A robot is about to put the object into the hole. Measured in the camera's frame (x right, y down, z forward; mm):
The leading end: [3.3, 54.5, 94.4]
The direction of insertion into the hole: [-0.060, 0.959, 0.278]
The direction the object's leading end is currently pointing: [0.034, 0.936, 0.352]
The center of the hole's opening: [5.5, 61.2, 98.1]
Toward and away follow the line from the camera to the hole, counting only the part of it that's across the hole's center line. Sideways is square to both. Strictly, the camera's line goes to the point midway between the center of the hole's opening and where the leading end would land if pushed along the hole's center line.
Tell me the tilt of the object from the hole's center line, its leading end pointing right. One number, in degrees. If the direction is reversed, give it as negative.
+5
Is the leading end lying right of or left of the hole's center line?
left
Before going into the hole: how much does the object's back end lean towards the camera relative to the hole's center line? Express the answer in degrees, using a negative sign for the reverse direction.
+5
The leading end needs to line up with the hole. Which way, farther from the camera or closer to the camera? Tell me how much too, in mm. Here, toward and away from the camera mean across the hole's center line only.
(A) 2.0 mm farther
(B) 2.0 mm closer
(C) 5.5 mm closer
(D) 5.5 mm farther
A
